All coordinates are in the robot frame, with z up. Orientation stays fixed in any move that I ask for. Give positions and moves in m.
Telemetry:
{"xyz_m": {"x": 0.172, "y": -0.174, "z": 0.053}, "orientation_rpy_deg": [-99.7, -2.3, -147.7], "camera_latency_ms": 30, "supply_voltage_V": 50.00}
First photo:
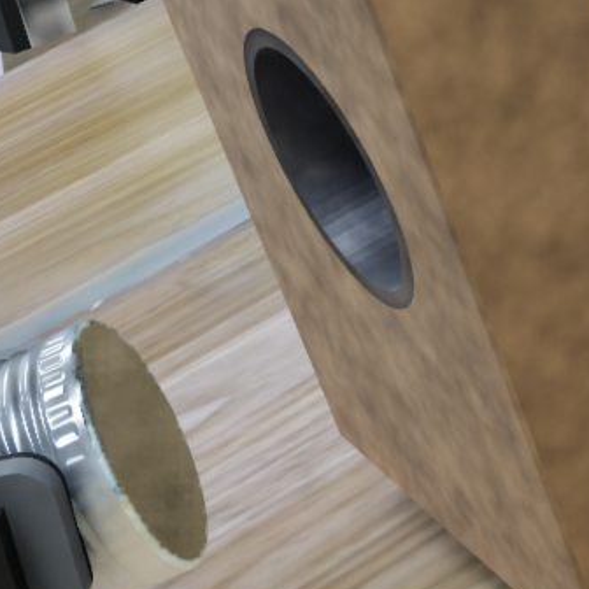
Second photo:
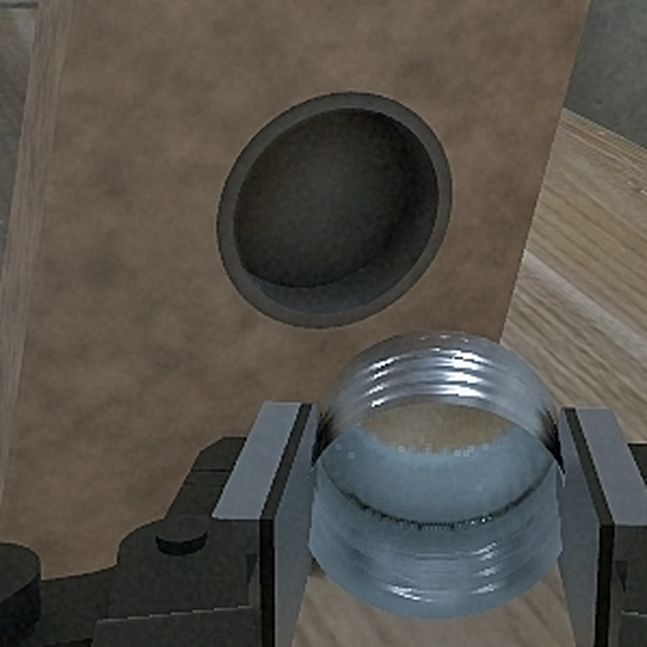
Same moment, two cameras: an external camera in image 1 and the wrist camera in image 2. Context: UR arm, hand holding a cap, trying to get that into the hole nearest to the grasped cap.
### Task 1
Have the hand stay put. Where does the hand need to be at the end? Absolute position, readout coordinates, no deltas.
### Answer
{"x": 0.172, "y": -0.174, "z": 0.053}
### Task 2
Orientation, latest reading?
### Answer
[-99.7, -2.3, -147.7]
